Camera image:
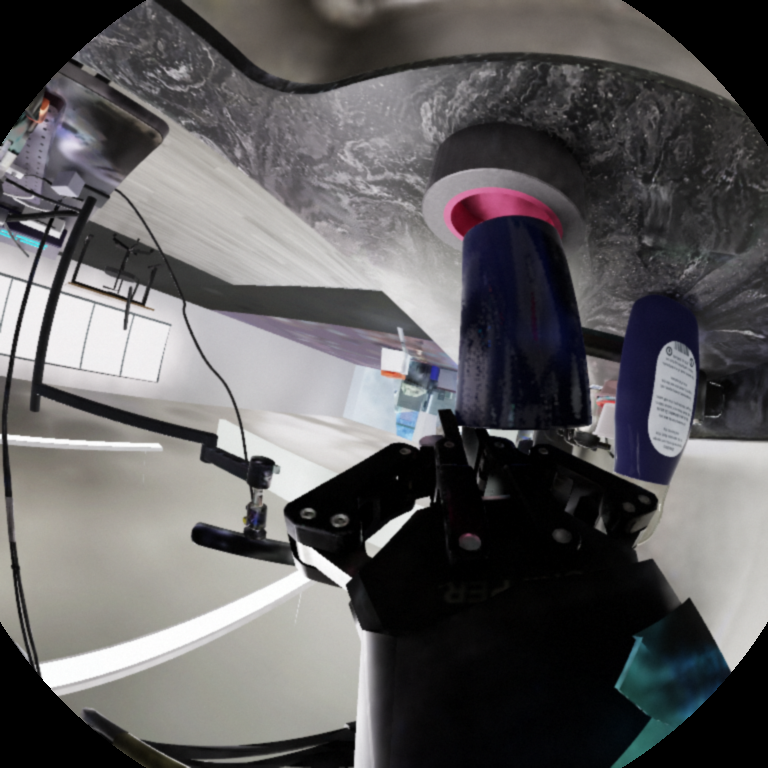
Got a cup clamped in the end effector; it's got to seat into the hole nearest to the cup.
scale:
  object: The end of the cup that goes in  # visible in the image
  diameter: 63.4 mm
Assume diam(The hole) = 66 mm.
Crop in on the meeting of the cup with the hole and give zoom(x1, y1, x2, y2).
zoom(290, 130, 620, 460)
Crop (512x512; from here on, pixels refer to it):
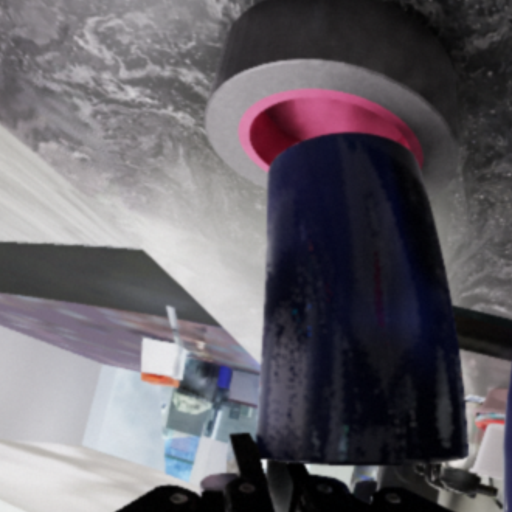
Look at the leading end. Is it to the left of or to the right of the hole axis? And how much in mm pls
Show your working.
Leading end at (343, 171), hole at (329, 150)
Gap along the axis ≈ 9.9 mm
Pushed straight in, it lands at (345, 150)
Its miss has a component of 15.6 px to the right
Scale that way ≈ 2.5 px/mm
Offset = 15.6 / 2.5 = 6.2 mm
=> Right, 6.2 mm
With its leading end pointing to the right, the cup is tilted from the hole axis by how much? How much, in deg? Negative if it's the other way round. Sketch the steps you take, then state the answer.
Leading end at (343, 171)
50 mm back along its center line: (356, 294)
If it were straight, that would be at (324, 289)
The difference has a component of 32.9 px to the right
At about 2.76 px/mm, that's 32.9 / 2.76 = 11.9 mm
Its rear end leans asin(11.9 / 50) = 14° that way, so its leading end points to the left
=> -14
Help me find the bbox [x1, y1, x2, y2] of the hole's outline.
[249, 97, 411, 192]
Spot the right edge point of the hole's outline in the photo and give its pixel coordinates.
(410, 167)
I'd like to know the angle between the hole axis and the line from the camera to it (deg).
56°
